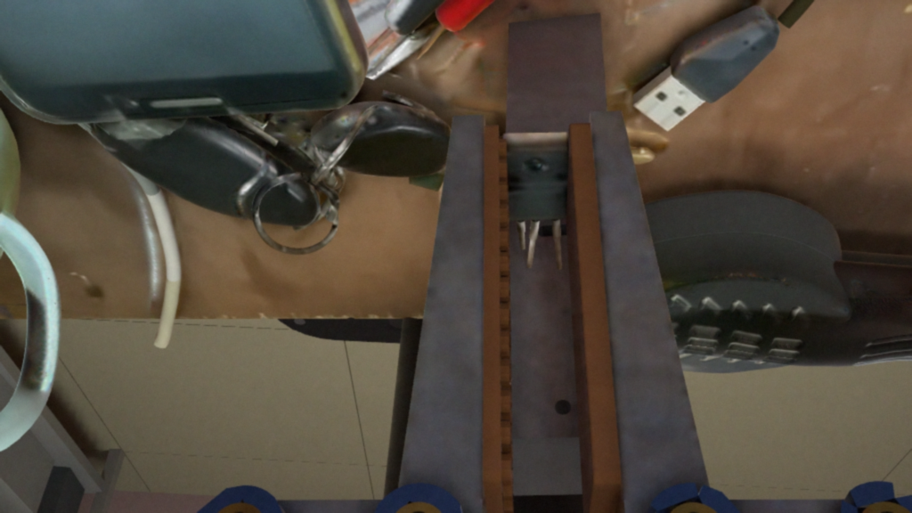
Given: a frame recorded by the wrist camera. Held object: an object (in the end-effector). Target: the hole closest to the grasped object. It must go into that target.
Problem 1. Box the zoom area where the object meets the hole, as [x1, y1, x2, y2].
[400, 120, 630, 350]
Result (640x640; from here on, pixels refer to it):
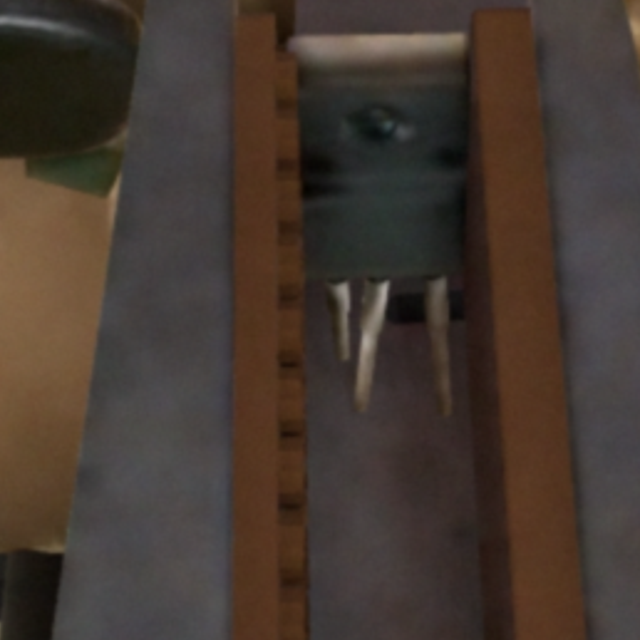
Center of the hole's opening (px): x=444, y=306
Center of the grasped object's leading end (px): x=403, y=411
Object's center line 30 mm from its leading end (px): x=362, y=83
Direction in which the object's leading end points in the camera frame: [0.15, 0.58, 0.80]
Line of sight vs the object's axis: 35°
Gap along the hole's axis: 1.8 mm
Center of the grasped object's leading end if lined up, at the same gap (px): x=442, y=288
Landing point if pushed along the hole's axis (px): x=406, y=428
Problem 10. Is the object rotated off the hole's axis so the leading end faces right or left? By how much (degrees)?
Left, 1°
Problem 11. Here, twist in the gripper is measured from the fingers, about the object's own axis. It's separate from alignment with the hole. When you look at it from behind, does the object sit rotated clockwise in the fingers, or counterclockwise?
clockwise
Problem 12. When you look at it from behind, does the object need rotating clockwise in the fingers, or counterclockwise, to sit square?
counterclockwise
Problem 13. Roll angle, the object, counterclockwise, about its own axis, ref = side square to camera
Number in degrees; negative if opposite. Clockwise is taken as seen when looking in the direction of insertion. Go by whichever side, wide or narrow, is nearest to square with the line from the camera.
-6
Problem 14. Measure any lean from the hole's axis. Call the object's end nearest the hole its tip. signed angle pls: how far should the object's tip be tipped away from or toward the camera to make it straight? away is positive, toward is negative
-2°
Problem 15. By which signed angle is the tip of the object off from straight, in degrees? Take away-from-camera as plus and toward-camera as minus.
+2°
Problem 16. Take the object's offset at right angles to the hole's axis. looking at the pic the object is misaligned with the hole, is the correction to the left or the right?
to the right
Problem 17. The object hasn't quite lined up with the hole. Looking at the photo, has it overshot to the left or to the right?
It has overshot to the left.
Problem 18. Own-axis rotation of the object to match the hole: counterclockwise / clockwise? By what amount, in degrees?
Counterclockwise, 1°
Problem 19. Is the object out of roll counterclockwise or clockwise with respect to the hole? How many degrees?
Clockwise, 1°
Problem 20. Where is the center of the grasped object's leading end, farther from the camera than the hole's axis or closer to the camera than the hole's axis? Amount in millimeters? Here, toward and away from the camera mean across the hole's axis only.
Closer, 9.2 mm
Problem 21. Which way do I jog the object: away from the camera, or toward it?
away
